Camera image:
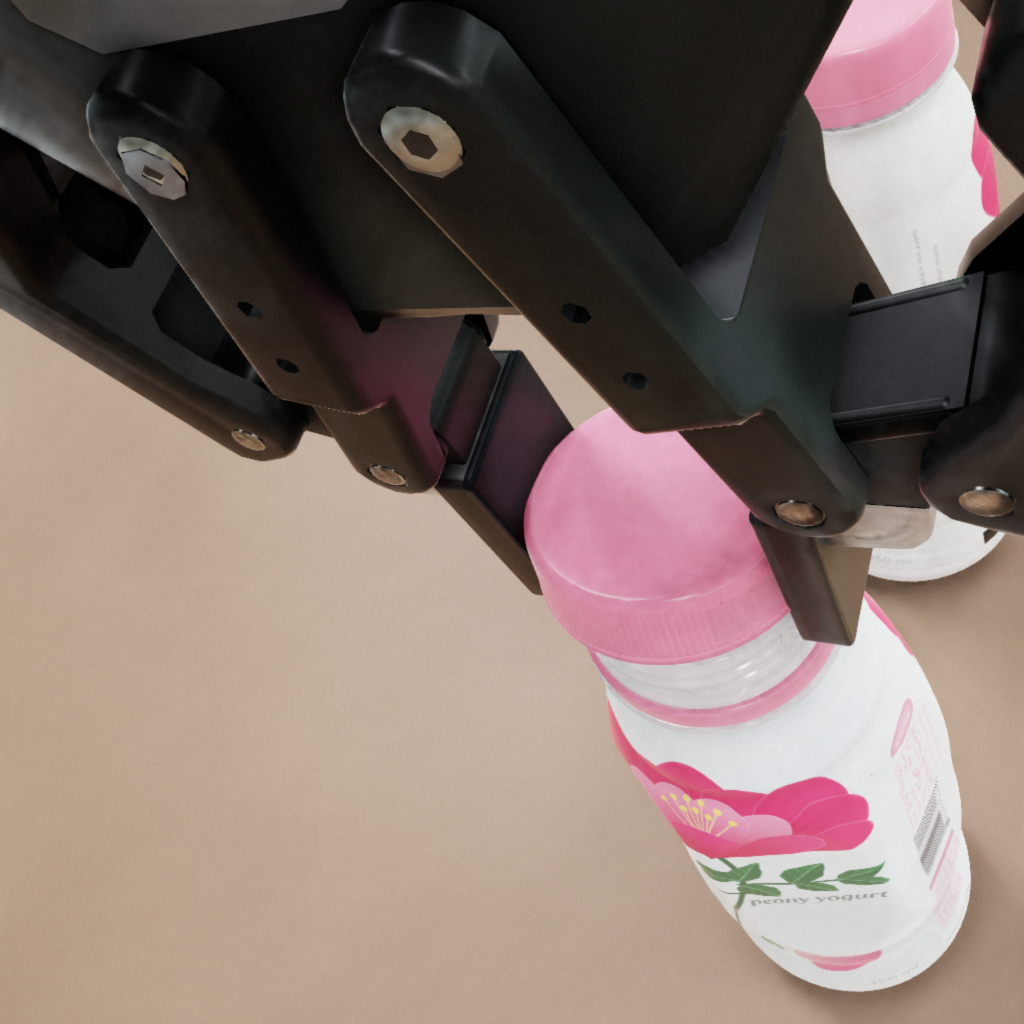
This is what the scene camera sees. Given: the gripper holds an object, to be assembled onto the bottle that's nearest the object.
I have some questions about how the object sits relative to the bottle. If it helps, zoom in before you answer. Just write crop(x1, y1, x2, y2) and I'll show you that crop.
crop(450, 350, 920, 820)
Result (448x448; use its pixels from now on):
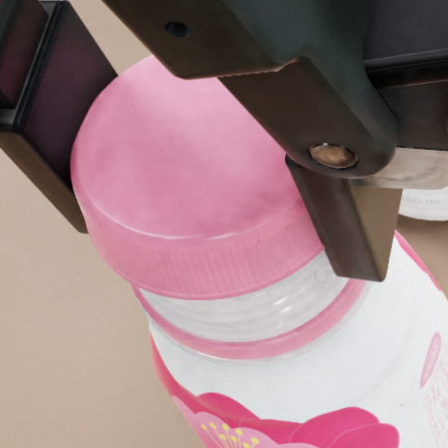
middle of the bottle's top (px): (225, 199)
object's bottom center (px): (216, 181)
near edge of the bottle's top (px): (273, 292)
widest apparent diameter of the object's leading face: 278 px
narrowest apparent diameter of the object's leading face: 213 px
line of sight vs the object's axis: 40 degrees
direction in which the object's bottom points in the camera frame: [0.33, 0.62, 0.71]
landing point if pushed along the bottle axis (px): (224, 198)
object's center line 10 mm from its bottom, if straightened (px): (198, 148)

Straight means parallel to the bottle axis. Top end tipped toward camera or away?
away

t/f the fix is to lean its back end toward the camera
true
